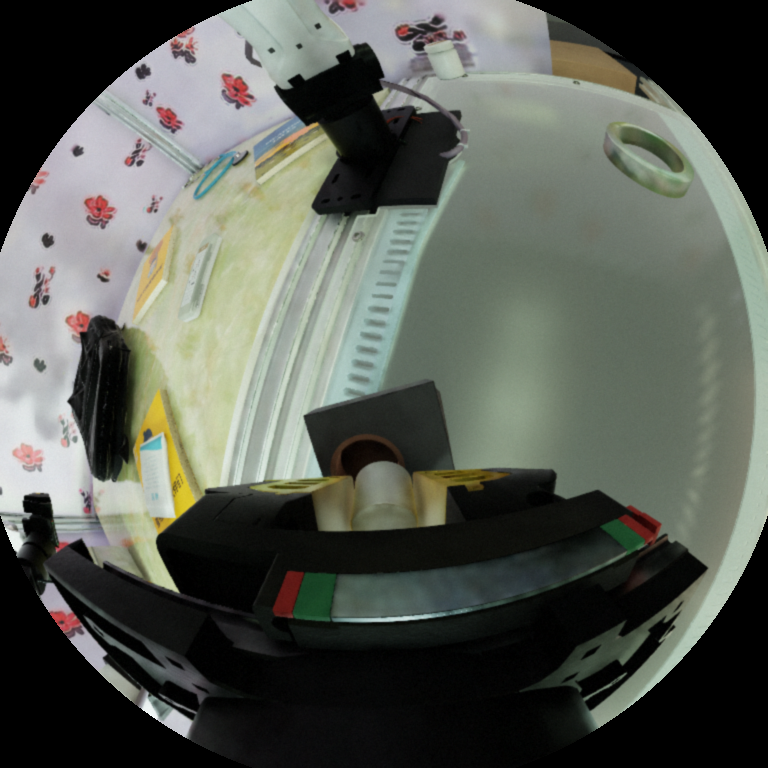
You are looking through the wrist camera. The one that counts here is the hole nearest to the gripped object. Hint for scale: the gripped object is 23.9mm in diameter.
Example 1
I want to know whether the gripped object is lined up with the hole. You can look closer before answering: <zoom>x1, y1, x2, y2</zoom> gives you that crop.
<zoom>300, 380, 470, 550</zoom>
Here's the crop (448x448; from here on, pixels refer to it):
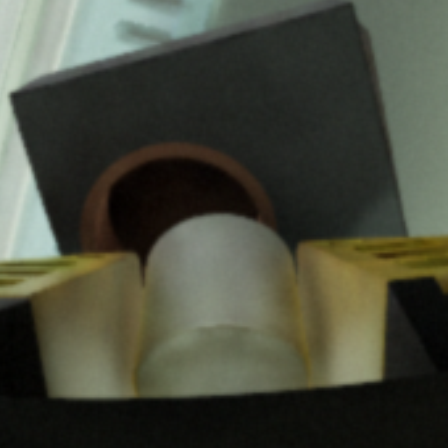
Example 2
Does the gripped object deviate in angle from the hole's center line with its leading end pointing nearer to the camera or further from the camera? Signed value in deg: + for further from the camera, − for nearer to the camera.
-13.6
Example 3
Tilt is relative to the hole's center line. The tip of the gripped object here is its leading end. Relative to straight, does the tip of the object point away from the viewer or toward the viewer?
toward
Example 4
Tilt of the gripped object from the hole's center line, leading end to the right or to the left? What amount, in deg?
Left, 1.9°
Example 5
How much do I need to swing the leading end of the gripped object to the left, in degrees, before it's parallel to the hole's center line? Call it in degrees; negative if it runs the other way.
-1.9
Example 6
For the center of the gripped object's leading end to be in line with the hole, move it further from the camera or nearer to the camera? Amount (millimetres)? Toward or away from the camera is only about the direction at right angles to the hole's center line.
Nearer, 4.6 mm
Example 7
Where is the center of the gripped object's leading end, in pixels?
(220,275)
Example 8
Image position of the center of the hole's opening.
(178,238)
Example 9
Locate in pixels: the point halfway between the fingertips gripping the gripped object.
(220,284)
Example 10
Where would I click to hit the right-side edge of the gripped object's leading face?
(293,278)
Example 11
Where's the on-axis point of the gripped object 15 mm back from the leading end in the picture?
(221,336)
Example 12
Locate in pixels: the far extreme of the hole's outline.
(172,312)
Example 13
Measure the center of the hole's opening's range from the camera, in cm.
12.3 cm
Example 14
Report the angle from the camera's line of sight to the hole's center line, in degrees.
21.1°
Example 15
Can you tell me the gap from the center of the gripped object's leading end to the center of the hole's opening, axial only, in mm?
3.6 mm
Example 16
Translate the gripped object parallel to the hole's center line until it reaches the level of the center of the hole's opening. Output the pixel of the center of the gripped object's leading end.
(220,266)
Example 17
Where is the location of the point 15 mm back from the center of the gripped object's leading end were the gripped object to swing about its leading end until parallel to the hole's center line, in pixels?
(219,316)
